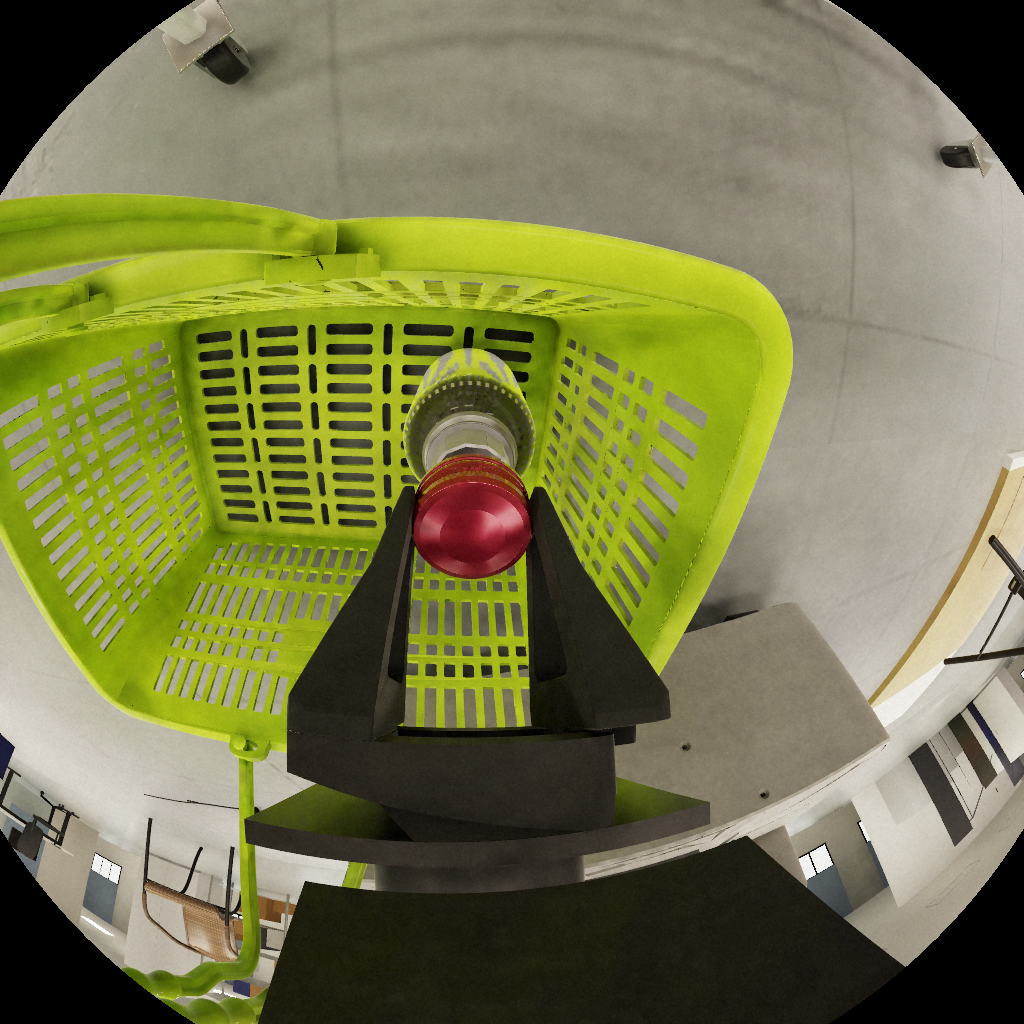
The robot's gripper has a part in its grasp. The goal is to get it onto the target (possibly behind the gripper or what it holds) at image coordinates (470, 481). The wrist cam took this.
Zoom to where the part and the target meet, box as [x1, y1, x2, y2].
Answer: [350, 330, 570, 550]
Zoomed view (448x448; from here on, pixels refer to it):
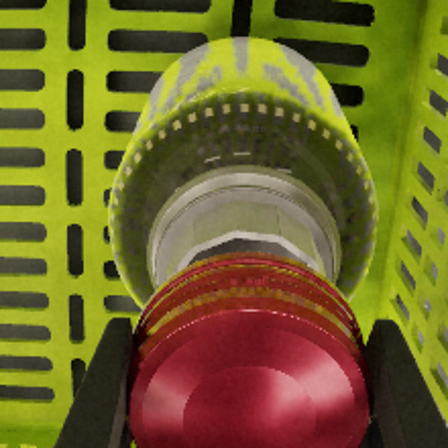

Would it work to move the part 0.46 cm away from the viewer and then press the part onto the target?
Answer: Yes. It's already straight, so go ahead.
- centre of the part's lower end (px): [246, 352]
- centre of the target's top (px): [245, 308]
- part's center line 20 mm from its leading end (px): [249, 422]
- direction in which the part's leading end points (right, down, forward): [-0.11, -0.54, 0.84]
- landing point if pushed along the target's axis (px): [244, 288]
